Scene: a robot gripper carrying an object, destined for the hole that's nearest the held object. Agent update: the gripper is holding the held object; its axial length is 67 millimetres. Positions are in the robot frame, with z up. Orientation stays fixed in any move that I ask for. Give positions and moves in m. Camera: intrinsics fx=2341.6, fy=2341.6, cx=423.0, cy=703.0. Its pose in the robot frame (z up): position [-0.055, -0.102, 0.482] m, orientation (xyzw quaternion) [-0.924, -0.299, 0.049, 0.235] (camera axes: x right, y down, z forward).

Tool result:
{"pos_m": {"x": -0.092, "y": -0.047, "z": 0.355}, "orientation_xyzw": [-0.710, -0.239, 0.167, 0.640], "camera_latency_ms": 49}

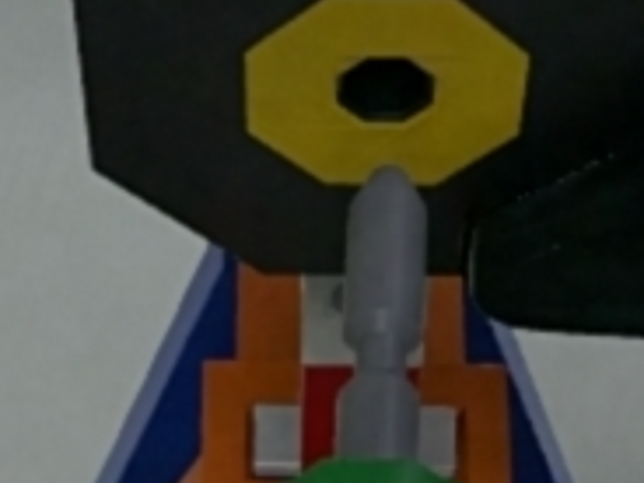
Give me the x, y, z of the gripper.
{"x": -0.092, "y": -0.047, "z": 0.355}

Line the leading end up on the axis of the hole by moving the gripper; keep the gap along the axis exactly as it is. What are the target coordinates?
{"x": -0.092, "y": -0.047, "z": 0.354}
